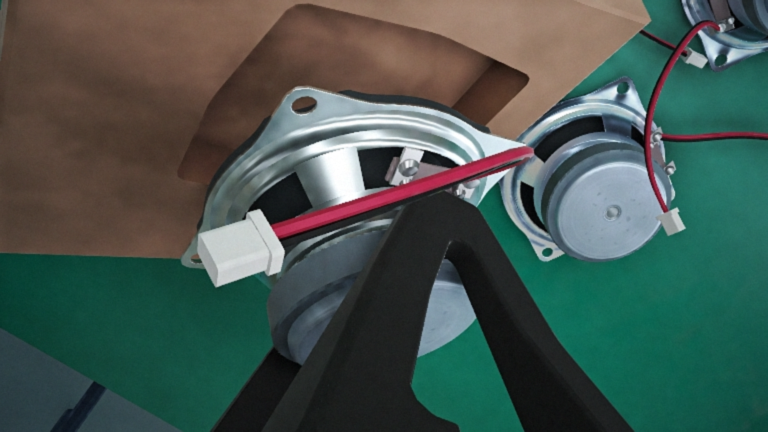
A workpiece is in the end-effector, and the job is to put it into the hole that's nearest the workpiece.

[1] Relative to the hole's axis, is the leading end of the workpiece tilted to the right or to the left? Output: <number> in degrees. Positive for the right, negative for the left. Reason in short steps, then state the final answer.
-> Leading end at (350, 195)
10 mm back along its center line: (359, 231)
If it were straight, that would be at (357, 233)
The difference has a component of 2.5 px to the right
At about 4.42 px/mm, that's 2.5 / 4.42 = 0.6 mm
Its rear end leans asin(0.6 / 10) = 3° that way, so its leading end points to the left
Answer: -3

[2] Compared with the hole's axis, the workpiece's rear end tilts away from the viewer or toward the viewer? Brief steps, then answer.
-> Leading end at (350, 195)
10 mm back along its center line: (359, 231)
If it were straight, that would be at (357, 233)
The difference has a component of 2.0 px toward the viewer
At about 1.84 px/mm, that's 2.0 / 1.84 = 1.1 mm
Its rear end leans asin(1.1 / 10) = 6° that way, so its leading end points away from the viewer
Answer: Toward

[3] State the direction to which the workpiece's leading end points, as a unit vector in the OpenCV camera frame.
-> [-0.25, -0.82, 0.52]

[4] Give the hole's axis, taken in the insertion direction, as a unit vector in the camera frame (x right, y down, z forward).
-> [-0.20, -0.88, 0.43]

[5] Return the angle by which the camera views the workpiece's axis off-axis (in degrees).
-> 56°

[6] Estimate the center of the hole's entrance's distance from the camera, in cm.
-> 16.7 cm

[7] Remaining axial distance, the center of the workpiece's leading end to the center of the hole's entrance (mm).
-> 17.4 mm

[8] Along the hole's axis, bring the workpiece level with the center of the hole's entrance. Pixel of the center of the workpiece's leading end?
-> (337, 134)
